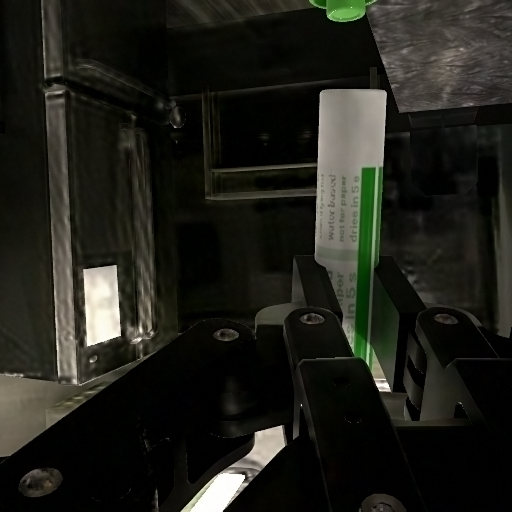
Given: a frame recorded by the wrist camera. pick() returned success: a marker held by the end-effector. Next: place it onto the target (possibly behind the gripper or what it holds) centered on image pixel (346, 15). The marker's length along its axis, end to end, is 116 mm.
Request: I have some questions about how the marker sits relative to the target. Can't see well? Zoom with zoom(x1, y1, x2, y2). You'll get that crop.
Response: zoom(220, 0, 460, 240)
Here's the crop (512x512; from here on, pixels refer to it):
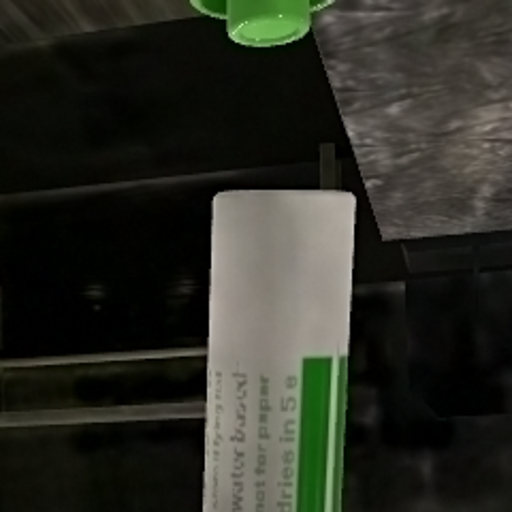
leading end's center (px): [284, 192]
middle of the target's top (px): [268, 33]
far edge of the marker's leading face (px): [284, 195]
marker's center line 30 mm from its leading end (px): [274, 440]
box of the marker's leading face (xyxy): [213, 189, 355, 195]
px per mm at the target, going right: 8.6
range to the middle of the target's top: 16.5 cm
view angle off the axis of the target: 71°
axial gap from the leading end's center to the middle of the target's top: 18.0 mm
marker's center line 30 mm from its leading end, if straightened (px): [290, 442]

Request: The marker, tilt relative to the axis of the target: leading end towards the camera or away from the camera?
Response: towards

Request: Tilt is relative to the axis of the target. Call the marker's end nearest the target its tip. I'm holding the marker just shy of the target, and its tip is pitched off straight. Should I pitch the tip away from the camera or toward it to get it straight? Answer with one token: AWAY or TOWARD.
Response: AWAY

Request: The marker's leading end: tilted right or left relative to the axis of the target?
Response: right

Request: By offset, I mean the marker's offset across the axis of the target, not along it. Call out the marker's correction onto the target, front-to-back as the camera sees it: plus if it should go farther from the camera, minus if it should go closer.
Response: -3.0 mm

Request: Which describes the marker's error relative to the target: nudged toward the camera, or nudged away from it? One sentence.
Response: It's nudged away from the camera.
